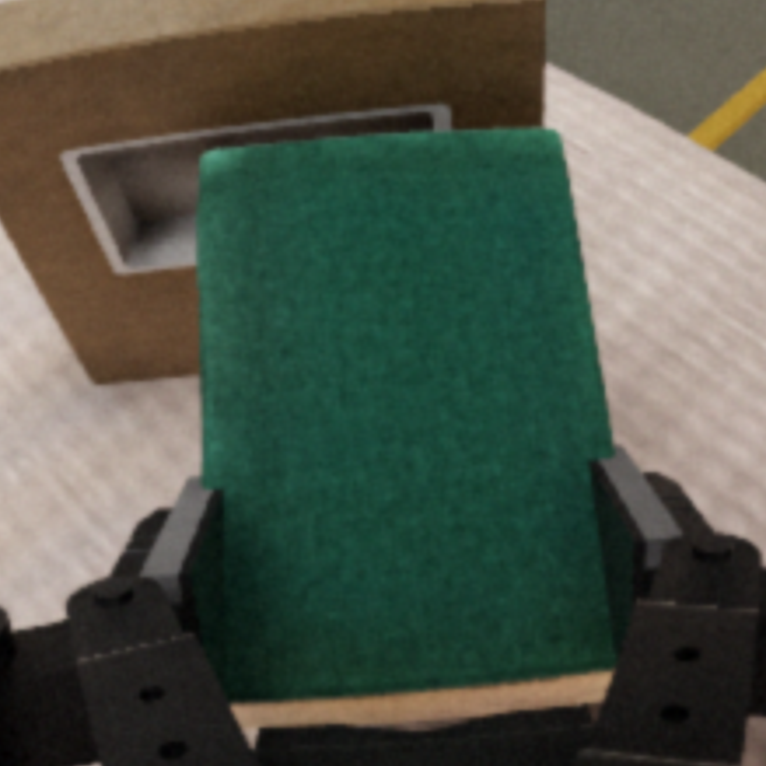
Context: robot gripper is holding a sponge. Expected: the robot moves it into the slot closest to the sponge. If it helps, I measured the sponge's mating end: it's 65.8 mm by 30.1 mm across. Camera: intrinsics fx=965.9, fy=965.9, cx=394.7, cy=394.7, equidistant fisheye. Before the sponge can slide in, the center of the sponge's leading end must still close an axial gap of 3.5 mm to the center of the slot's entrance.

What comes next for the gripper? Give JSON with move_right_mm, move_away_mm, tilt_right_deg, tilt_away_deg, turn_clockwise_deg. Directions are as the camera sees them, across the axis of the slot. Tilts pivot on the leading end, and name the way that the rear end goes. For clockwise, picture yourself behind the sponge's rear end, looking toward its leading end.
{"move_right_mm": -22.9, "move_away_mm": 7.6, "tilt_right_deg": -2, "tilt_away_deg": -9, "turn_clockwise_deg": -3}
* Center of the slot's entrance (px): (265, 194)
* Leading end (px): (382, 180)
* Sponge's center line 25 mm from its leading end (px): (390, 290)
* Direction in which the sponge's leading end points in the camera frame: [-0.07, -0.91, 0.41]
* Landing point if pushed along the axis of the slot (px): (381, 168)
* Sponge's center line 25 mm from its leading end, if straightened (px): (386, 277)
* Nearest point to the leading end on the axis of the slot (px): (264, 206)
